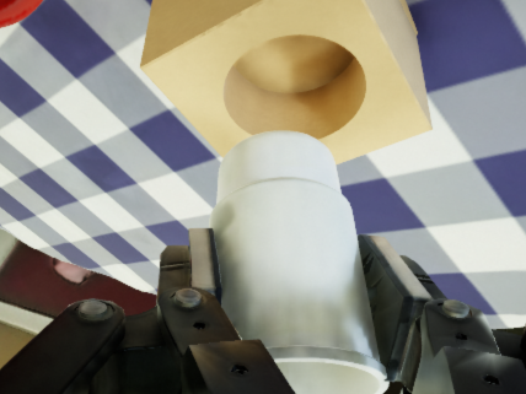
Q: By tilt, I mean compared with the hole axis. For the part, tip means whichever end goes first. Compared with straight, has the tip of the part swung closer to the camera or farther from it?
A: closer

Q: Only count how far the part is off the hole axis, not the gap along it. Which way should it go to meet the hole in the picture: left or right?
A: Right

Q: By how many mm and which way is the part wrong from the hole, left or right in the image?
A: 5.3 mm left

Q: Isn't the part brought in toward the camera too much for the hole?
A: Yes

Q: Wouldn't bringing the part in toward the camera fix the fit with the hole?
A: No

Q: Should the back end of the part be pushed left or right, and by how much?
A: Left, 3.6°

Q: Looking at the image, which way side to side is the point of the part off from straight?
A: Left
